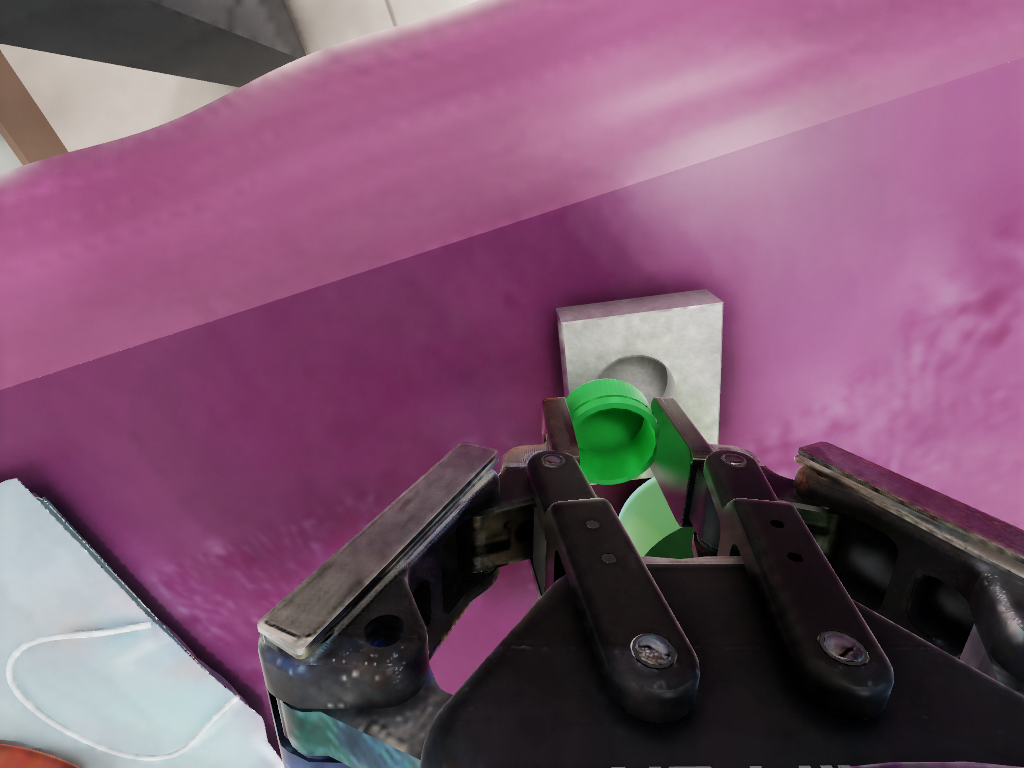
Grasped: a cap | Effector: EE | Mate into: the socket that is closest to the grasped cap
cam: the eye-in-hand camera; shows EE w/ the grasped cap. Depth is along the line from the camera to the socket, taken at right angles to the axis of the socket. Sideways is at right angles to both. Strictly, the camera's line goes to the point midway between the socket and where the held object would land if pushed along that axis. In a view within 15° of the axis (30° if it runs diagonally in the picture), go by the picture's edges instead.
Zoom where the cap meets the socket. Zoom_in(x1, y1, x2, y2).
zoom_in(500, 300, 760, 560)
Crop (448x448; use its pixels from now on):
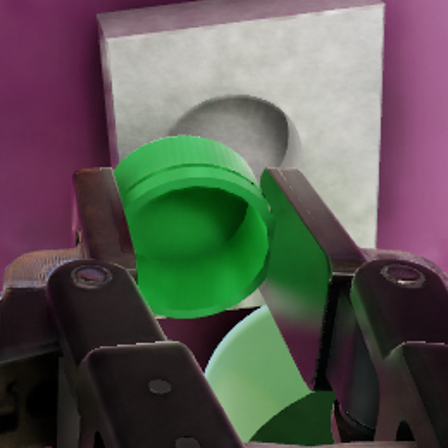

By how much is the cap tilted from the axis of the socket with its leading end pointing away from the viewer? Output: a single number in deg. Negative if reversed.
-4

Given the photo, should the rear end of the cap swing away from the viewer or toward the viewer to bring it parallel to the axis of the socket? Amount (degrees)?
toward, 4 degrees

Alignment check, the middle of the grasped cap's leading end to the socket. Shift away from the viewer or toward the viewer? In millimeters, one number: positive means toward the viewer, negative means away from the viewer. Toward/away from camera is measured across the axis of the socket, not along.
-7.4

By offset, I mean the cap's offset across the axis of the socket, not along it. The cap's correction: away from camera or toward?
Away from the camera.

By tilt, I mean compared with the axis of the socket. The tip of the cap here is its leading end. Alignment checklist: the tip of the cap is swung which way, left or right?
right

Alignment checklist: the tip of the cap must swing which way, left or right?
left
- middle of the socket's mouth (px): (228, 163)
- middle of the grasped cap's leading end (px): (176, 199)
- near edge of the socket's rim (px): (202, 101)
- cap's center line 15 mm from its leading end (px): (190, 246)
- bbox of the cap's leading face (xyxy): [100, 131, 253, 261]
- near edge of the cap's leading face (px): (148, 138)
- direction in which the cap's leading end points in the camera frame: [-0.01, -0.49, 0.87]
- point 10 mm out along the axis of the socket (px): (240, 185)
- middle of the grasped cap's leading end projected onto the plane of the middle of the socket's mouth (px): (161, 157)
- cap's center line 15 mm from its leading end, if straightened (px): (192, 240)
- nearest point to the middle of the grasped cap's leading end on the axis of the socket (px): (250, 205)
